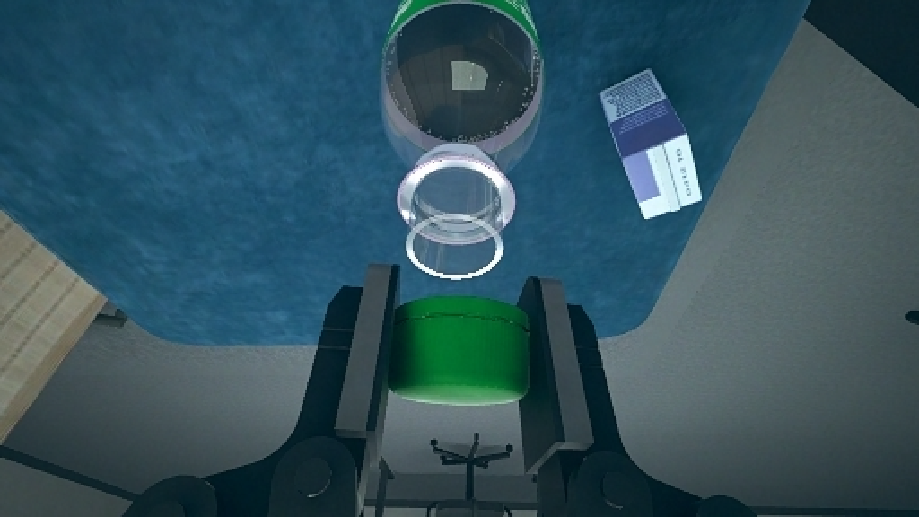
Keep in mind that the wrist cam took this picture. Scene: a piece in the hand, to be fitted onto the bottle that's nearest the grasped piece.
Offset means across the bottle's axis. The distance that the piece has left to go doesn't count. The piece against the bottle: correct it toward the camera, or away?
toward the camera
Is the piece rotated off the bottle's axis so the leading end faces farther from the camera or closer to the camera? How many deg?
15° closer
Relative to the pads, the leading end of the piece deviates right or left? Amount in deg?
1° left
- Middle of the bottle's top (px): (454, 249)
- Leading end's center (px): (460, 319)
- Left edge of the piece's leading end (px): (393, 316)
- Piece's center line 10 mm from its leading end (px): (459, 363)
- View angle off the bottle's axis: 48°
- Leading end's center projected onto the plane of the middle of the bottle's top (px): (462, 253)
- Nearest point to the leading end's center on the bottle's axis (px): (451, 315)
